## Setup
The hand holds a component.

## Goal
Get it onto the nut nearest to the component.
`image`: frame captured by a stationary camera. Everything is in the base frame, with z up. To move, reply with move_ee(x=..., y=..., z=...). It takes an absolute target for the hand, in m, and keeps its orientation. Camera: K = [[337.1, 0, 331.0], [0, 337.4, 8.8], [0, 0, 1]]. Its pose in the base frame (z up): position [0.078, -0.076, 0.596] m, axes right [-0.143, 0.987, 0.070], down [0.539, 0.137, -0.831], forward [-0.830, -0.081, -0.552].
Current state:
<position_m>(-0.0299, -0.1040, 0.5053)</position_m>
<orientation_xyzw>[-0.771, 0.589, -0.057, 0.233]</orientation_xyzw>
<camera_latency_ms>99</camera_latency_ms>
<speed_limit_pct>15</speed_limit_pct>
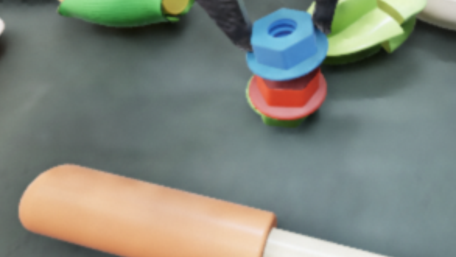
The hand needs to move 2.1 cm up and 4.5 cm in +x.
move_ee(x=0.0151, y=-0.1040, z=0.5263)
